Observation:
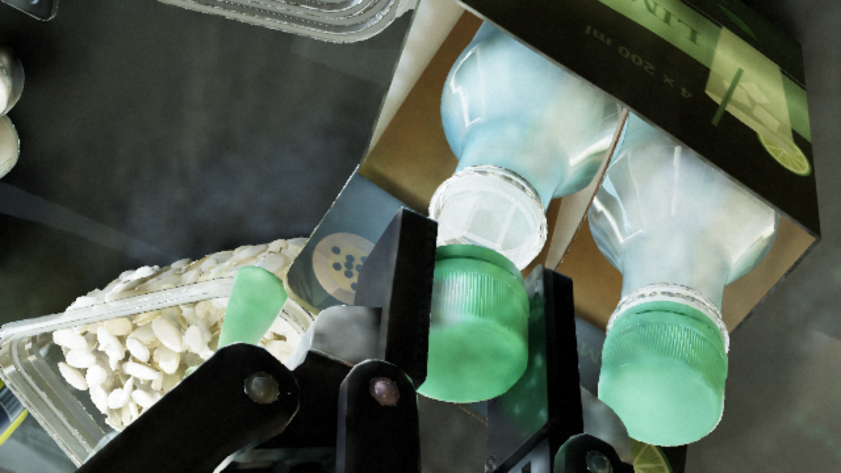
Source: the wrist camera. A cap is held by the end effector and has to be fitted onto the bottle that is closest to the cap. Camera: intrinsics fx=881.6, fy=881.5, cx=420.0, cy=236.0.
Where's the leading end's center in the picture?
x=461, y=287
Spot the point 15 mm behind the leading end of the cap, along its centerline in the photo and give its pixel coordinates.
x=459, y=347
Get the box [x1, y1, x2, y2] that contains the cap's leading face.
[398, 242, 525, 328]
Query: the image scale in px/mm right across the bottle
5.0
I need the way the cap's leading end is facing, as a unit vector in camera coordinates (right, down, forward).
[0.06, -0.69, 0.72]
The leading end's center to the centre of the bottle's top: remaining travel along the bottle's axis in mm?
6 mm
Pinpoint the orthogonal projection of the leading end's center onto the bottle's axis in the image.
x=459, y=289
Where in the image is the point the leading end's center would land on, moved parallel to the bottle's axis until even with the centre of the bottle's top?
x=468, y=271
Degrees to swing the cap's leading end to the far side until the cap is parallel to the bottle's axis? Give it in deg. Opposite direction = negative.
+4
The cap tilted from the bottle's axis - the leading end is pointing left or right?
Left
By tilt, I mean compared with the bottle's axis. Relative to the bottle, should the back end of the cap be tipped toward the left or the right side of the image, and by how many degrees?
Toward the left side, 15 degrees
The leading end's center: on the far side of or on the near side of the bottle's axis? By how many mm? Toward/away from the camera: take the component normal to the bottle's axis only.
Near side, 1 mm
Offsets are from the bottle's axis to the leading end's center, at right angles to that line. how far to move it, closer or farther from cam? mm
farther, 1 mm
